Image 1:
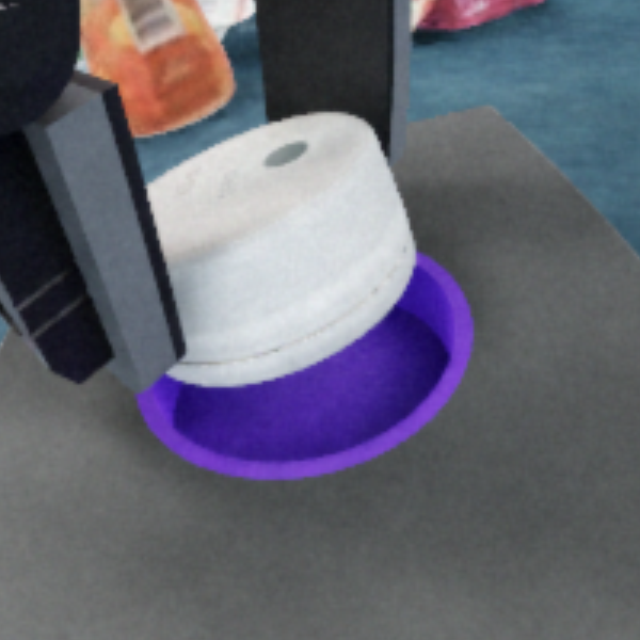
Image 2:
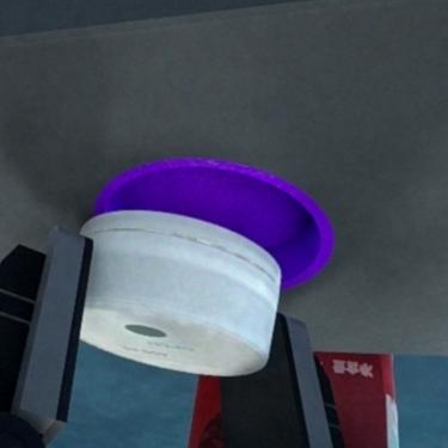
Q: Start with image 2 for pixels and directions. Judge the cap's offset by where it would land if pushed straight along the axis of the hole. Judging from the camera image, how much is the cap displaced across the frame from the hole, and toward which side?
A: 5 mm toward the left
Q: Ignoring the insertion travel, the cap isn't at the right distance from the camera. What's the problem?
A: It's too far from the camera.
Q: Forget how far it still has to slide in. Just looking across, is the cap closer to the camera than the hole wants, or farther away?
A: farther away
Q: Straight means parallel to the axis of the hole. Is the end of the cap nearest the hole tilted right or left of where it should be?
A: right
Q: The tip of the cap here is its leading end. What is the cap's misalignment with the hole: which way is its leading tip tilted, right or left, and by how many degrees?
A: Right, 3 degrees
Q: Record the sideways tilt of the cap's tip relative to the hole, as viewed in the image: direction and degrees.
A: Right, 3°
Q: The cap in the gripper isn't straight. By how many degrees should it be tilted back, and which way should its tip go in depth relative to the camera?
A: 10°, tip away from the camera
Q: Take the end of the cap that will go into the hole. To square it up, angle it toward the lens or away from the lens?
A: Away from the lens
